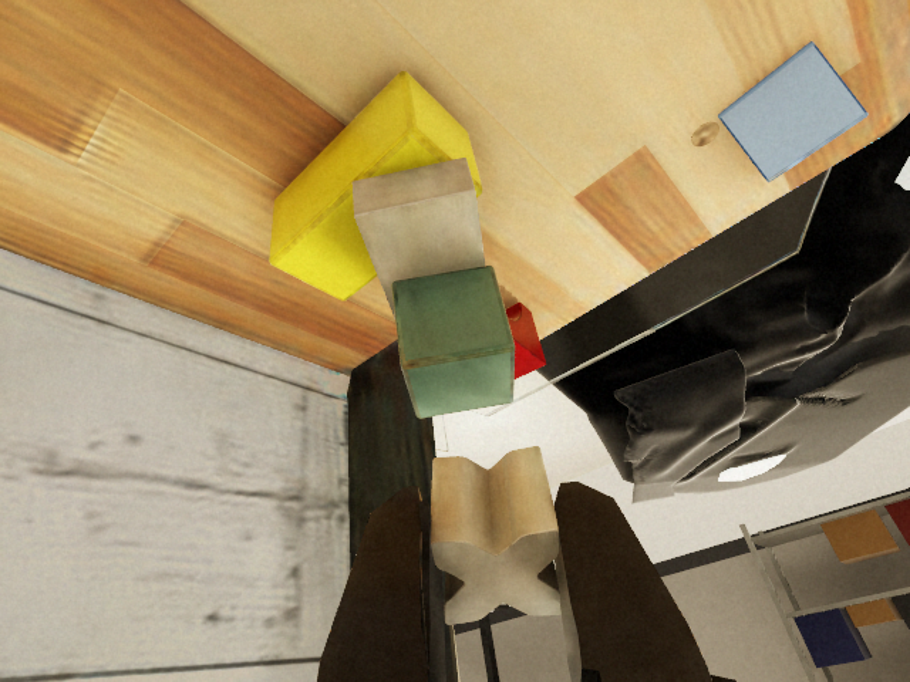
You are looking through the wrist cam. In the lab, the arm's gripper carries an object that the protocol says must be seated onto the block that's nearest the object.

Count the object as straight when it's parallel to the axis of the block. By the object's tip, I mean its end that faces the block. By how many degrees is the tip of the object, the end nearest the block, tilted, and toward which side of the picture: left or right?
4° to the right
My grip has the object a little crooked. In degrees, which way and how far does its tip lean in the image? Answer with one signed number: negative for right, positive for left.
-4°
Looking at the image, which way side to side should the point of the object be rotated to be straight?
Left
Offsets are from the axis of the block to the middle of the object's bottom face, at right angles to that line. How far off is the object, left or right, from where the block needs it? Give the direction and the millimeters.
2.2 mm right
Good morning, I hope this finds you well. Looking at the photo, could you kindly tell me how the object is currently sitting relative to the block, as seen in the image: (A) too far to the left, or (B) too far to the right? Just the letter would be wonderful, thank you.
B
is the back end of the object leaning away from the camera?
no
